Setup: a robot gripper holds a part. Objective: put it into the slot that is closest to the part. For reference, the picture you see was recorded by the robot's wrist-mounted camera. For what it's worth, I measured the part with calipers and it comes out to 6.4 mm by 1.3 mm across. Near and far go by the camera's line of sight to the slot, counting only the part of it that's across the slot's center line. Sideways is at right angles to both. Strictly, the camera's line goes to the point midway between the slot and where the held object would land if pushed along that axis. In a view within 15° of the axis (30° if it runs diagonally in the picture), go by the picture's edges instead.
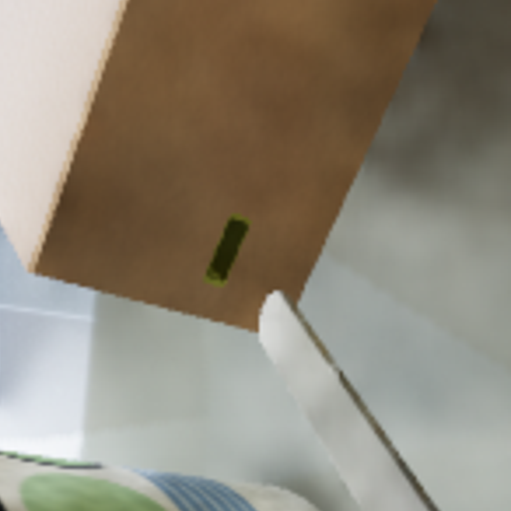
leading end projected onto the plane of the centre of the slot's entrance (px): [246, 284]
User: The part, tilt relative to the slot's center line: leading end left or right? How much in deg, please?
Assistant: right, 5 deg
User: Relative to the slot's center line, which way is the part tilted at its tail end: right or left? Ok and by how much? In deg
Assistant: left, 5 deg
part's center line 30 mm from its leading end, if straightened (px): [400, 452]
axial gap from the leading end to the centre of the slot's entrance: 6.3 mm
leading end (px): [267, 307]
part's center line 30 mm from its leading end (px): [371, 468]
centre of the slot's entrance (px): [227, 250]
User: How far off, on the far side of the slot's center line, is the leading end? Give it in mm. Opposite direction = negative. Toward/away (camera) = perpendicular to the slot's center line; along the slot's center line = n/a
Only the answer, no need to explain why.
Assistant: 4.8
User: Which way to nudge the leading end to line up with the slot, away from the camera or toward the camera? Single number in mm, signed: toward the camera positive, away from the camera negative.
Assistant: 4.8
